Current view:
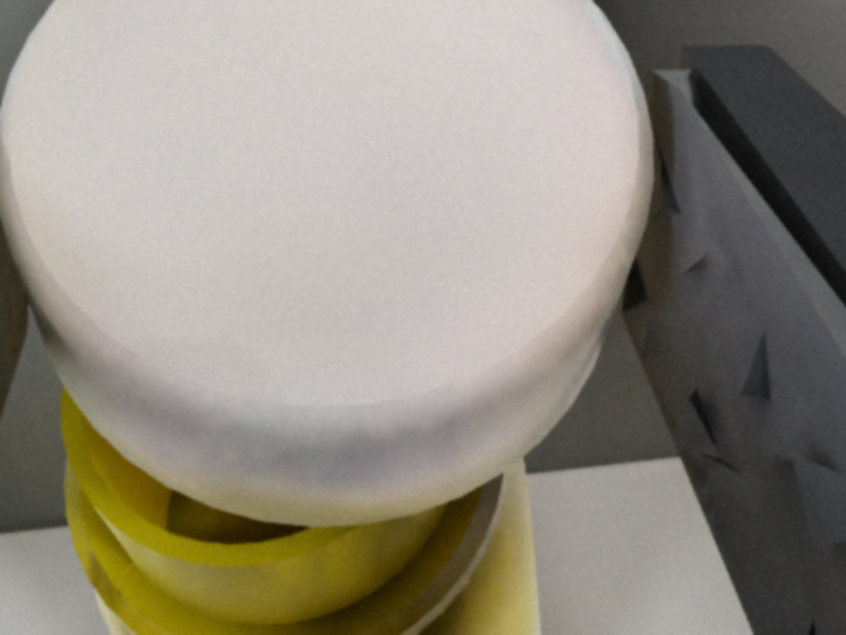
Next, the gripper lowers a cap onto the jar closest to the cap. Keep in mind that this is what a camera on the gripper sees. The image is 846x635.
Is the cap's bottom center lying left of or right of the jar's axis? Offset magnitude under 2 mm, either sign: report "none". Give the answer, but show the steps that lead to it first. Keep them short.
Bottom at x=323, y=249, jar at x=250, y=373
Gap along the axis ≈ 16.1 mm
Pushed straight on, it lands at x=362, y=386
Its miss has a component of 101.6 px right
Scale that way ≈ 15.37 px/mm
Offset = 101.6 / 15.37 = 6.6 mm
Answer: right
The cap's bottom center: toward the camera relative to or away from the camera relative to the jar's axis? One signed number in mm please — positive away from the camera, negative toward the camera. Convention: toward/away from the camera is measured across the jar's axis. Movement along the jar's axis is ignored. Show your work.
Bottom at x=323, y=249, jar at x=250, y=373
Gap along the axis ≈ 16.1 mm
Pushed straight on, it lands at x=362, y=386
Its miss has a component of 50.7 px toward the camera
Scale that way ≈ 13.49 px/mm
Offset = 50.7 / 13.49 = 3.8 mm
Answer: -3.8
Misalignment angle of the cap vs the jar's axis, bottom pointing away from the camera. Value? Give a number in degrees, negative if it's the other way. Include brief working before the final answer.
Bottom at x=323, y=249
10 mm back along its center line: x=323, y=153
If it were straight, that would be at x=292, y=137
The difference has a component of 23.7 px toward the camera
At about 15.87 px/mm, that's 23.7 / 15.87 = 1.5 mm
Its top leans asin(1.5 / 10) = 9° that way, so its bottom points away from the camera
Answer: 9
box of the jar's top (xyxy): [60, 213, 445, 565]
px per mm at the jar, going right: 15.2
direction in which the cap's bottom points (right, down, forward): [0.00, 0.53, 0.85]
